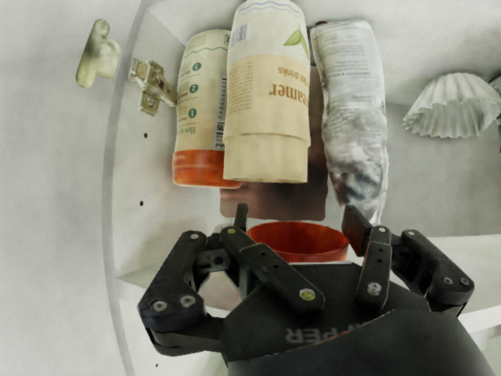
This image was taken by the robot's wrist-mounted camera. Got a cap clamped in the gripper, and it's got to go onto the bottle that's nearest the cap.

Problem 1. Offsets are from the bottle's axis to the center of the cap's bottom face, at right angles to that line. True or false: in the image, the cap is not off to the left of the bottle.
True

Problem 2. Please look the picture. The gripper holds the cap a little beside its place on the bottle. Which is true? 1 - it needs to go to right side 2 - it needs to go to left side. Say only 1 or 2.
2

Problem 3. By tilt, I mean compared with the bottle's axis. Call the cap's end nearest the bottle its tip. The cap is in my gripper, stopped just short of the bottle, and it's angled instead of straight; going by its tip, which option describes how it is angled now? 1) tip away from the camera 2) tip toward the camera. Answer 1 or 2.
2
